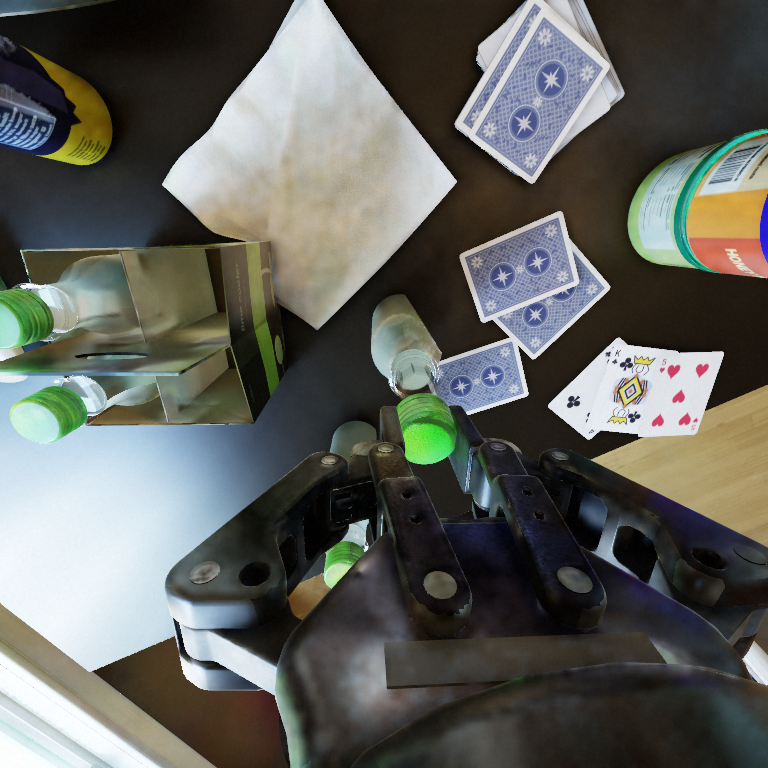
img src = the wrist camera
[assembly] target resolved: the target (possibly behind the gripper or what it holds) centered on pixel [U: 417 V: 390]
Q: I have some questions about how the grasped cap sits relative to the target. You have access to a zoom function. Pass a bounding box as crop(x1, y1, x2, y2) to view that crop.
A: crop(370, 370, 470, 470)
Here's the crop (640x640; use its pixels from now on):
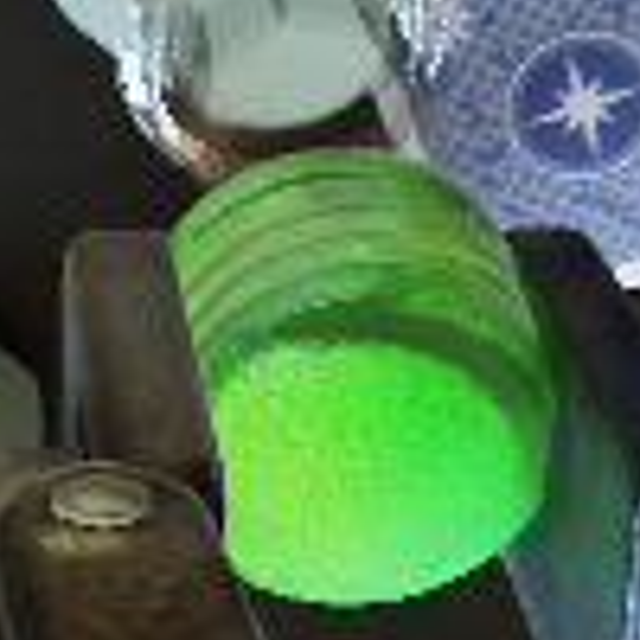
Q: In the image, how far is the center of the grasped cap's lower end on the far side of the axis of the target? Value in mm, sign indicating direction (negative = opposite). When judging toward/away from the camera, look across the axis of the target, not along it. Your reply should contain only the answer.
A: +1.6
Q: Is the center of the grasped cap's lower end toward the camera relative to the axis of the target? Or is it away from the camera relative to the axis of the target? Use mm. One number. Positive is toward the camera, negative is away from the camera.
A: -1.6
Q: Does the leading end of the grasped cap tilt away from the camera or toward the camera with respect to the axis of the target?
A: toward
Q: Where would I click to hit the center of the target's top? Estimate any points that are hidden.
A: (306, 129)
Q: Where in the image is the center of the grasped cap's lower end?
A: (328, 300)
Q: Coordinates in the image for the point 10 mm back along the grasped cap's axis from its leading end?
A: (350, 388)
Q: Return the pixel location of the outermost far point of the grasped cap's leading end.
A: (365, 439)
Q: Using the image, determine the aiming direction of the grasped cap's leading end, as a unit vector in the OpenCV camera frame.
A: [-0.06, -0.51, 0.86]
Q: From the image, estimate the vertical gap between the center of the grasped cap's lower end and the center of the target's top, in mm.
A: 26.0
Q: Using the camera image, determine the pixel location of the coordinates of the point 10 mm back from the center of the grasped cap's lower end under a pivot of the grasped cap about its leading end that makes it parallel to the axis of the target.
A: (345, 368)
